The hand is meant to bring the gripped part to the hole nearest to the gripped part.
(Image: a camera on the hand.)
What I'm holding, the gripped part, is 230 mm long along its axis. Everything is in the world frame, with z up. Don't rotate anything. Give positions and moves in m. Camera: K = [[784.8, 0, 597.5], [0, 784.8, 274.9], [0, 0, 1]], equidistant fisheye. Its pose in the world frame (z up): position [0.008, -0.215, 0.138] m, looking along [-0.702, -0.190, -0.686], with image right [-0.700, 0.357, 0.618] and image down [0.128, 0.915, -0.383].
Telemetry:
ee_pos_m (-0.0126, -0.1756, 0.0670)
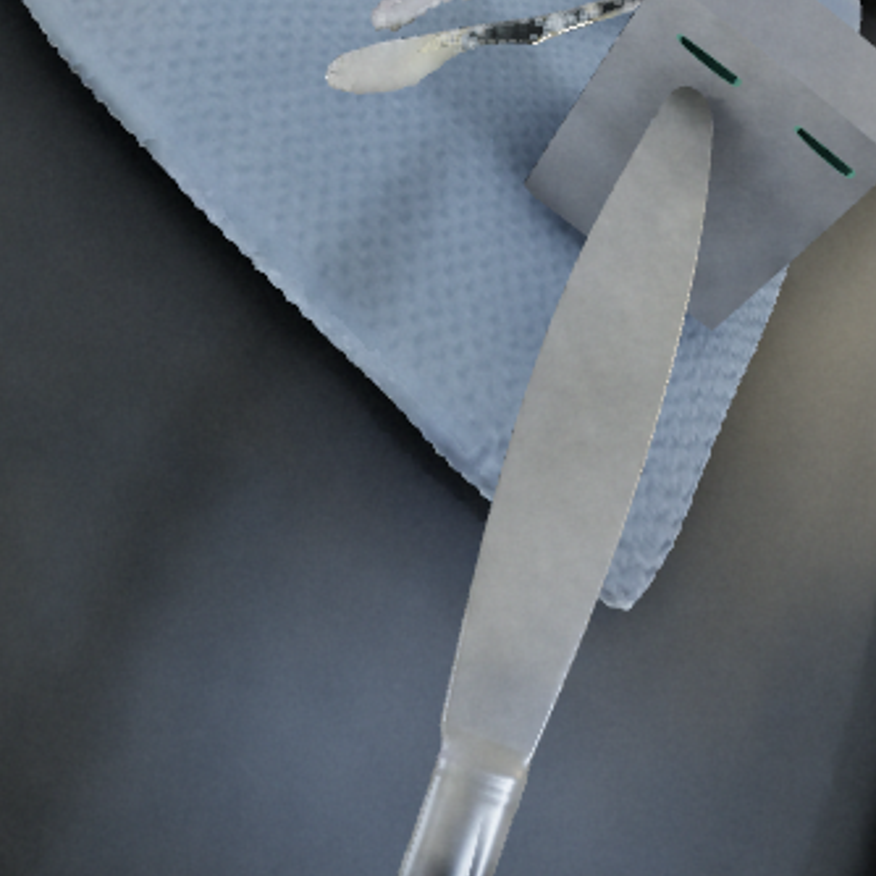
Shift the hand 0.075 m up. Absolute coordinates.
(-0.0126, -0.1756, 0.1420)

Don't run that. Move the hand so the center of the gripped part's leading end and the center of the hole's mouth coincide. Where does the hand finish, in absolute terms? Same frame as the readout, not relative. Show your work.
Now at (-0.0126, -0.1756, 0.0670)
Move by (-0.0008, -0.0036, 0.0047)
x: -0.0126 - 0.0008 = -0.0134
y: -0.1756 - 0.0036 = -0.1792
z: 0.0670 + 0.0047 = 0.0717
Answer: (-0.0134, -0.1792, 0.0717)
